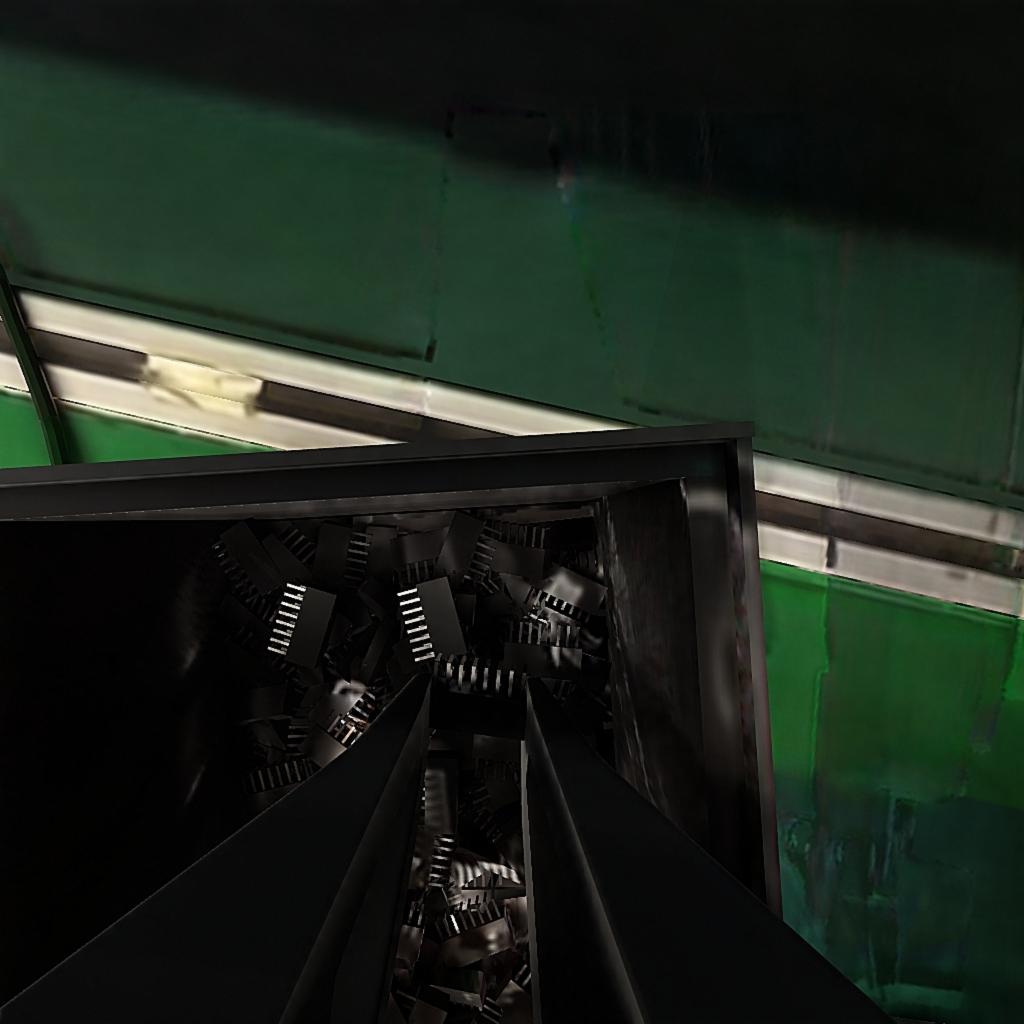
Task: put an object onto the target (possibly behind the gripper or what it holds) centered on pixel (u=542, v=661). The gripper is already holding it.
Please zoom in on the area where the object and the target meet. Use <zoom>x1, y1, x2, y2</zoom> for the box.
<zoom>340, 540, 660, 860</zoom>
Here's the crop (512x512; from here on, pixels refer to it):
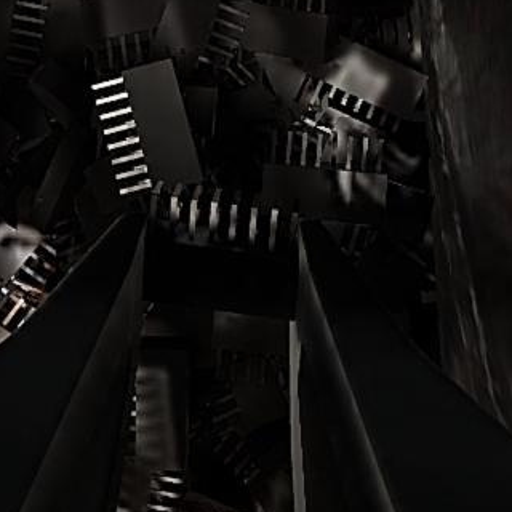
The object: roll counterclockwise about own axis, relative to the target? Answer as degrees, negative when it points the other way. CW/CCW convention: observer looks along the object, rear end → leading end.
-1
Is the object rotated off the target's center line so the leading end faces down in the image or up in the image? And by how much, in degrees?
10 degrees up
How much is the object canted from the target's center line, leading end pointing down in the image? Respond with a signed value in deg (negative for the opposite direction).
-10
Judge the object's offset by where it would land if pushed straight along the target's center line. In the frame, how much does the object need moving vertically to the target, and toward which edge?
2 mm, toward the bottom edge
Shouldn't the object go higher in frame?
No
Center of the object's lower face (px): (224, 239)
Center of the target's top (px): (323, 194)
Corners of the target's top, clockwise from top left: (263, 162), (388, 174), (383, 226), (259, 215)
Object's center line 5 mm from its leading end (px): (218, 259)
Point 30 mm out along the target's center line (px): (331, 258)
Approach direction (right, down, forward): [0.02, 0.01, 1.00]
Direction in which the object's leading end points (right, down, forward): [0.09, -0.17, 0.98]
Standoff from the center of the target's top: 0.030 m
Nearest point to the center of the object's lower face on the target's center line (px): (331, 257)
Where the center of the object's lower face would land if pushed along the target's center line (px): (239, 180)
